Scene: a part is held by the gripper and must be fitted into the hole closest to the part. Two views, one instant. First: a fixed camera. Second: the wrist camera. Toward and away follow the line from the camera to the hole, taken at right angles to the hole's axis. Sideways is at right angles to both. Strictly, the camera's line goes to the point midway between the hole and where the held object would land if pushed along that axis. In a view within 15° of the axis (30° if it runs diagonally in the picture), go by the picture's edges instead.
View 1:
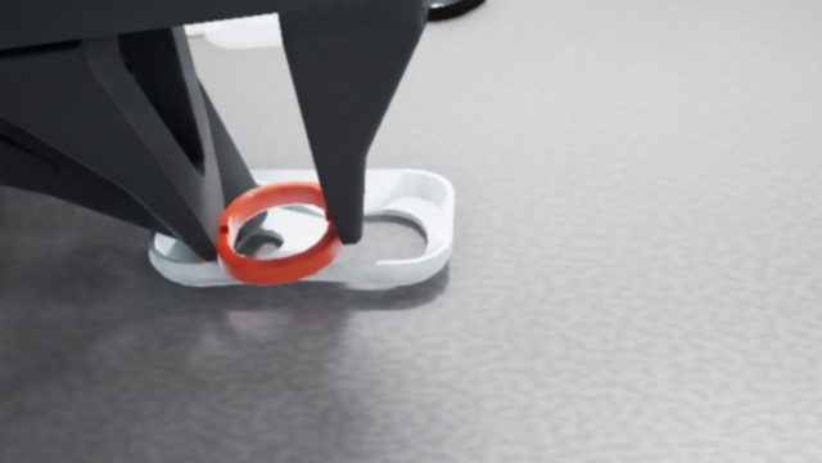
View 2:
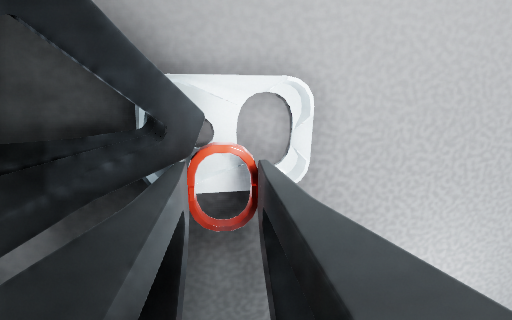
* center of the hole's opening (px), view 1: (303, 217)
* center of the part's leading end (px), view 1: (282, 241)
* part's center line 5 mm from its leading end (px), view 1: (277, 216)
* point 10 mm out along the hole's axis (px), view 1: (301, 166)
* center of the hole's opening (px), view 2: (228, 136)
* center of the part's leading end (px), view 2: (223, 185)
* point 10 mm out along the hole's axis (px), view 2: (234, 144)
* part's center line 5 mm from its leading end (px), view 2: (223, 192)
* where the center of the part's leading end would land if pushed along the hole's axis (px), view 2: (221, 181)
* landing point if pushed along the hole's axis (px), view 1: (283, 257)
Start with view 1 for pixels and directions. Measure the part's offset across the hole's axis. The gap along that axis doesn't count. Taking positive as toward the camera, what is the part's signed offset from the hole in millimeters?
+14.3 mm
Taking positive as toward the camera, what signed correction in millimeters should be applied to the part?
-14.3 mm
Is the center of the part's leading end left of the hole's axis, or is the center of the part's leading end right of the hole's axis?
left
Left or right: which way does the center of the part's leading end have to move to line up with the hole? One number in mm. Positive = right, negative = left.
3.9
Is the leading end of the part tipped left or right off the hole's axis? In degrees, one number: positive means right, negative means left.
7
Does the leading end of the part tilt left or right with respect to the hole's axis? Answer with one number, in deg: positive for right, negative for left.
7
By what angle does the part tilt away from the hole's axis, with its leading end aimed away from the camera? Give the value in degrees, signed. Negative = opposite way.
2
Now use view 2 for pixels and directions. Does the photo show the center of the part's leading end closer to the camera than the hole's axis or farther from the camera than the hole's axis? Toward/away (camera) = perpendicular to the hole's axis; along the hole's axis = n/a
farther
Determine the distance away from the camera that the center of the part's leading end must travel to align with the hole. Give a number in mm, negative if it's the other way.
-12.6
